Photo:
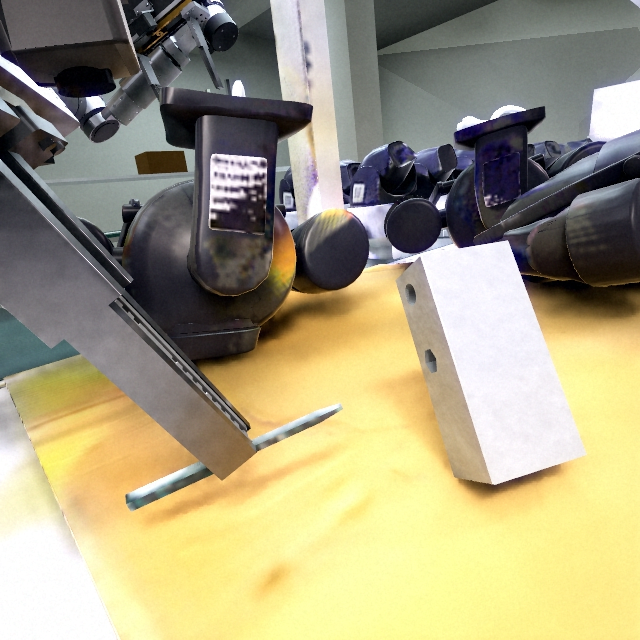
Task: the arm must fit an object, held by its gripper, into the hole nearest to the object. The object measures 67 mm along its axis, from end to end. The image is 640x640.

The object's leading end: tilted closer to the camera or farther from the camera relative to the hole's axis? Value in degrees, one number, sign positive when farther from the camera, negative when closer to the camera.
-6
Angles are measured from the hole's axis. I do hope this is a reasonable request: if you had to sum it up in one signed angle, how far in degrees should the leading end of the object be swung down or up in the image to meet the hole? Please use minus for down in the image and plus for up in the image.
-11°
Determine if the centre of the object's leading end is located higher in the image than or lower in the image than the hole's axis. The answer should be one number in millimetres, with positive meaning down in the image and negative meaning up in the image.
7.2
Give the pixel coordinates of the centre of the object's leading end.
x=341, y=406
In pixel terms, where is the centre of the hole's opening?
x=430, y=361
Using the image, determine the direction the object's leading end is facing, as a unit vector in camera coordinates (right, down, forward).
[0.91, -0.38, 0.16]
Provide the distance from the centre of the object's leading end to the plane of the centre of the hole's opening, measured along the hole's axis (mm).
32.7
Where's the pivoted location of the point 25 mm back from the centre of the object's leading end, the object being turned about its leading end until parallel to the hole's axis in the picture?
x=262, y=425
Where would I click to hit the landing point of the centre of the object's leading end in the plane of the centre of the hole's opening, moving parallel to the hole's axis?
x=434, y=382
